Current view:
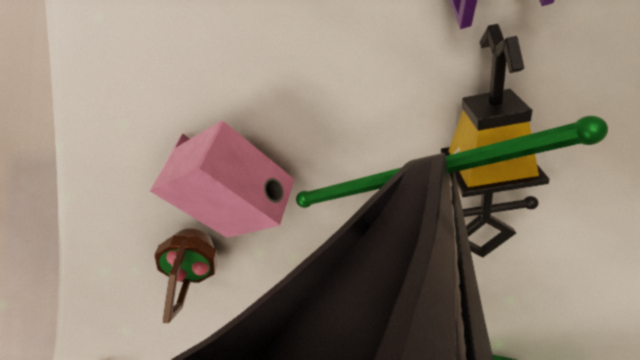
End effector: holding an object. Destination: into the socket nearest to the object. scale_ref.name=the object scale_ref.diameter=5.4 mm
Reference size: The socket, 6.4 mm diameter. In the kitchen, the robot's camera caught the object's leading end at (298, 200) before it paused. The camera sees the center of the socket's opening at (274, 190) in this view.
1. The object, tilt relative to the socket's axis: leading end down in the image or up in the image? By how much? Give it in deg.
up, 2°
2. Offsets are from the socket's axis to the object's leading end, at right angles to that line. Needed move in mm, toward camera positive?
5.2 mm
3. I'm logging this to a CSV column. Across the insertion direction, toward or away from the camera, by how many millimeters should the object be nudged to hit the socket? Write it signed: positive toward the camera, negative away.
5.2
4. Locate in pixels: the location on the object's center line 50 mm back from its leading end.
(454, 163)
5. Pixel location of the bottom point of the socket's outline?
(277, 200)
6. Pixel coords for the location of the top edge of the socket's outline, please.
(271, 180)
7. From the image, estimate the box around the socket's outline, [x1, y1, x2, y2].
[265, 180, 281, 200]
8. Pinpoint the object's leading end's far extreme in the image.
(303, 199)
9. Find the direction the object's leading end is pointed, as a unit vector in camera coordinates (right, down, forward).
[-0.75, 0.21, 0.63]
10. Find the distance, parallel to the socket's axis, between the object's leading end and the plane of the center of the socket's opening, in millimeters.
3.8 mm
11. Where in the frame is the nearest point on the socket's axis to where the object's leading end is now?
(282, 187)
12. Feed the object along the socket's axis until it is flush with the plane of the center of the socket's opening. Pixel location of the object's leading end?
(290, 203)
